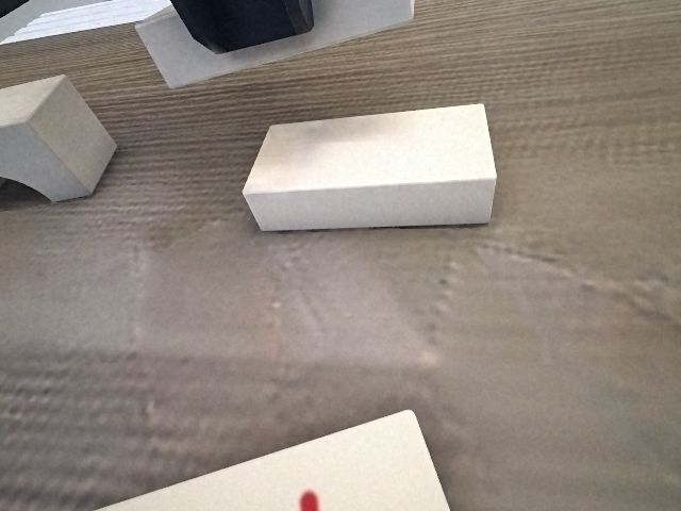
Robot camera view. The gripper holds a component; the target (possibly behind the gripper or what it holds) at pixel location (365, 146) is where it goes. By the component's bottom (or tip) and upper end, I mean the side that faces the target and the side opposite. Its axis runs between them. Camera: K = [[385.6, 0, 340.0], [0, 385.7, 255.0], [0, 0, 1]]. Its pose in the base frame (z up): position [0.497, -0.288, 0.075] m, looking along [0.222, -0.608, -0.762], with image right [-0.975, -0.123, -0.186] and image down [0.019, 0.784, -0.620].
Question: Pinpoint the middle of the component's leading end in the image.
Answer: (294, 39)
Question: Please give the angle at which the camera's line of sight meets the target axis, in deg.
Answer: 55
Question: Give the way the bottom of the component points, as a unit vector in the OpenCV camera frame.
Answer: [0.28, 0.70, 0.65]
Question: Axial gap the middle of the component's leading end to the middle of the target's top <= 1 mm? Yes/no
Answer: no
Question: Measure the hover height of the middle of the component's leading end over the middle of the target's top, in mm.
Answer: 21.2
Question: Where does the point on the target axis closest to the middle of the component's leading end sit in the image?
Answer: (351, 64)
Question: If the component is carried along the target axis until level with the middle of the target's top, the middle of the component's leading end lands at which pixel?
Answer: (314, 114)
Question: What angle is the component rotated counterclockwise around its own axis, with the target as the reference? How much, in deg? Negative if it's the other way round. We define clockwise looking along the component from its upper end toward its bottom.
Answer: 0
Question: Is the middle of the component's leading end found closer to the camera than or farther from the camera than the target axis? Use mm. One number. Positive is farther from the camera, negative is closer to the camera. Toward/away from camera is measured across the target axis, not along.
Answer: 21.0
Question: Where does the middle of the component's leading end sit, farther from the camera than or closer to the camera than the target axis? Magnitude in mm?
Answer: 21.0 mm farther
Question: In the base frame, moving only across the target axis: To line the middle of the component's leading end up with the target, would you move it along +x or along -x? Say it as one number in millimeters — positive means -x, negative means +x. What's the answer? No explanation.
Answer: 16.6
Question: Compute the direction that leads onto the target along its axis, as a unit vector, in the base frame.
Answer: [0.00, 0.00, -1.00]
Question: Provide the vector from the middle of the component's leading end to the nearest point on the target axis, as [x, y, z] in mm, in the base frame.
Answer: [-16.6, 17.4, 0.0]
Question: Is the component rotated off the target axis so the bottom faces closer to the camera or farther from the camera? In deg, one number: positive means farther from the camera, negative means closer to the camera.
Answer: -8
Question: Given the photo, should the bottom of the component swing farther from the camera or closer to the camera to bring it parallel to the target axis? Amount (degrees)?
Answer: 8 degrees farther
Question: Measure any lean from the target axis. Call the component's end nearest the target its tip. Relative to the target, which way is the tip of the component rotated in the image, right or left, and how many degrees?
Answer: Right, 4 degrees
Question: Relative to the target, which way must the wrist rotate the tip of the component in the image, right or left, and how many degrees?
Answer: Left, 4 degrees
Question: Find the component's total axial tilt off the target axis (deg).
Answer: 9
